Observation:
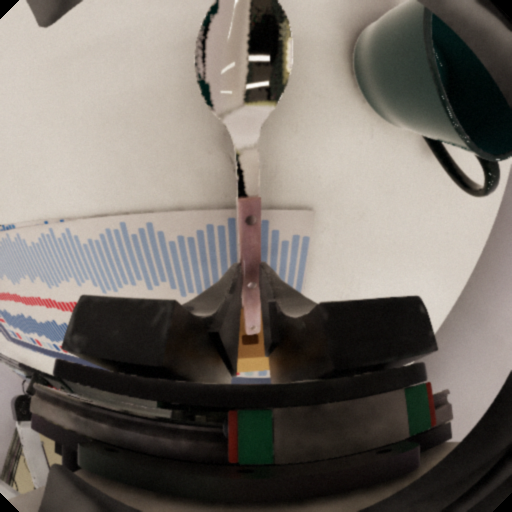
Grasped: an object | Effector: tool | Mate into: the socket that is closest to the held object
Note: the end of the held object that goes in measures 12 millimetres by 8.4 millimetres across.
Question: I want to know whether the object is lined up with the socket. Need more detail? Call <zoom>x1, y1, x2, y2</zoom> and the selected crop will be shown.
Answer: <zoom>200, 270, 300, 370</zoom>
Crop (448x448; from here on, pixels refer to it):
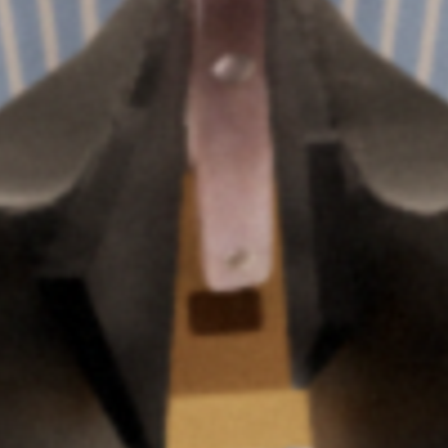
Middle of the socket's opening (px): (225, 311)
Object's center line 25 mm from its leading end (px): (232, 190)
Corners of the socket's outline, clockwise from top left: (185, 292), (260, 287), (266, 331), (189, 337)
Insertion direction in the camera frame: [0.00, 0.83, 0.56]
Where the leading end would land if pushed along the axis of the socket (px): (235, 310)
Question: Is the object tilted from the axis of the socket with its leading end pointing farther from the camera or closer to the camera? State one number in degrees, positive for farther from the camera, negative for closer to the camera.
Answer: +4
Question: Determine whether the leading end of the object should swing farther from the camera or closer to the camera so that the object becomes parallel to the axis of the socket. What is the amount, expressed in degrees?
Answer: 4° closer
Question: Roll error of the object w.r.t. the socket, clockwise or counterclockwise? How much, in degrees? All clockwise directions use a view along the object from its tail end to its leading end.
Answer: 8° counterclockwise
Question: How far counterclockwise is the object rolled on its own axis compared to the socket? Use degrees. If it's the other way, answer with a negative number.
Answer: +8
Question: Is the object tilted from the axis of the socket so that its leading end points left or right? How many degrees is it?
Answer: 1° right
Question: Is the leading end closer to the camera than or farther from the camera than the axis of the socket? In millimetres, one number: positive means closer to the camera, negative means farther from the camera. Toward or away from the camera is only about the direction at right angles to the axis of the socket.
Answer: -0.3
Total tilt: 4°
